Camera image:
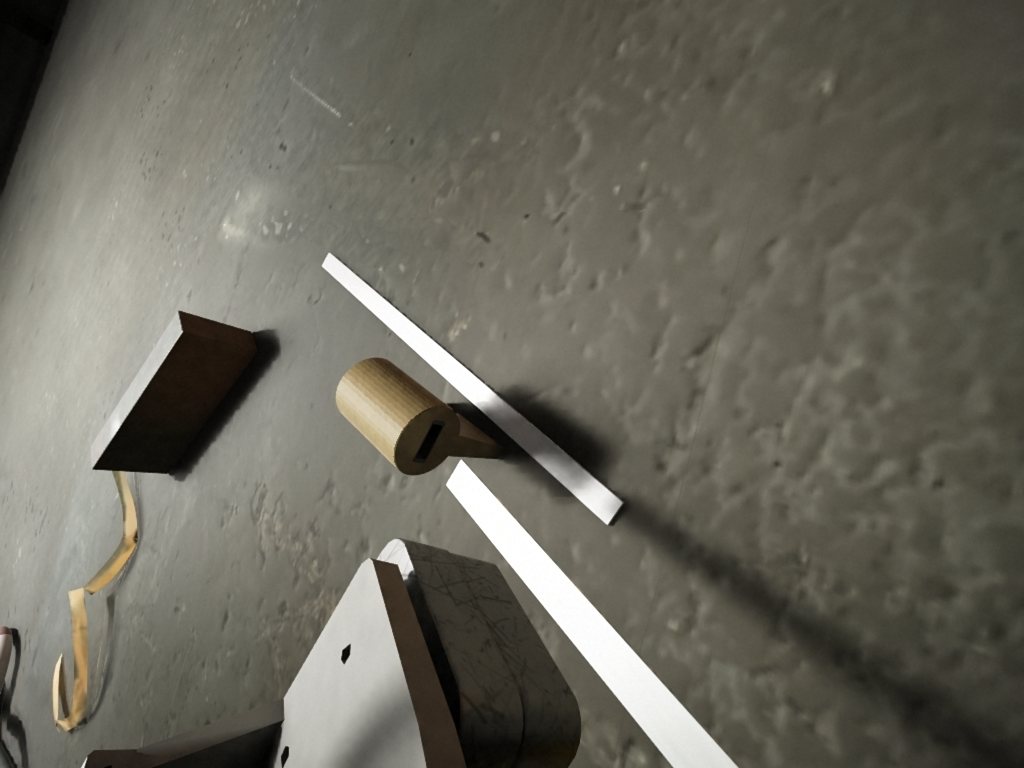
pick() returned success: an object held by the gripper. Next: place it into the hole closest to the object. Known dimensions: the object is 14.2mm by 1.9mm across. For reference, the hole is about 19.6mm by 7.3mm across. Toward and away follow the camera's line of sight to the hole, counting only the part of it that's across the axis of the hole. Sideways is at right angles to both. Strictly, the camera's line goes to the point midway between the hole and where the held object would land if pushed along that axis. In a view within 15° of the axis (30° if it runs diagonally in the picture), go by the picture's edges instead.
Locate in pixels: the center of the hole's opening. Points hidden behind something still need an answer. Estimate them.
(429, 441)
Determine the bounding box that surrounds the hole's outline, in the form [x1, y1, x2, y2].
[414, 423, 443, 459]
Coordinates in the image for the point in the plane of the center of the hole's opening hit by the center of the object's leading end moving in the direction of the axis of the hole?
(424, 445)
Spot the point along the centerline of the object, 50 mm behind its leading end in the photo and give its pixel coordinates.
(514, 542)
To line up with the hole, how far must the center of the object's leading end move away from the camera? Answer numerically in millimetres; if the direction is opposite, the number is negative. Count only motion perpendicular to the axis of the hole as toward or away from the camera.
0.5
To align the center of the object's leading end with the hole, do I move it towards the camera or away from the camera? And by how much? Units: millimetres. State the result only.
Away, 0.5 mm
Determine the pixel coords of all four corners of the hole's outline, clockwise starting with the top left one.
(433, 423), (443, 425), (425, 459), (414, 458)
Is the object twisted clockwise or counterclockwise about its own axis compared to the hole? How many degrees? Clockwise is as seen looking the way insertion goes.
Clockwise, 1.5°
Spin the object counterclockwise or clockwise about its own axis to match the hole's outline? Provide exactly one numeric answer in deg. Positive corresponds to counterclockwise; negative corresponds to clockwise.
1.5
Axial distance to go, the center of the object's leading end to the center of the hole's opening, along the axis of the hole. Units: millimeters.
24.7 mm
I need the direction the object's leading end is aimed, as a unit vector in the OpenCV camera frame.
[-0.55, -0.42, 0.73]
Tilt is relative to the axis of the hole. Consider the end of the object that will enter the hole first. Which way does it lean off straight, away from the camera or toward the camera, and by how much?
Away from the camera, 8.9°
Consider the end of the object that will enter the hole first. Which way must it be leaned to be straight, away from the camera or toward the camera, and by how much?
Toward the camera, 8.9°
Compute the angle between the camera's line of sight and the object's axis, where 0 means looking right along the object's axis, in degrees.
45.7°
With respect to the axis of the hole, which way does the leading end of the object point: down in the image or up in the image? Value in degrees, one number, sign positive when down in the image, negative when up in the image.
-5.5
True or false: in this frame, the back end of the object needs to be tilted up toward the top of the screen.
True
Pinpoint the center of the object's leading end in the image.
(455, 472)
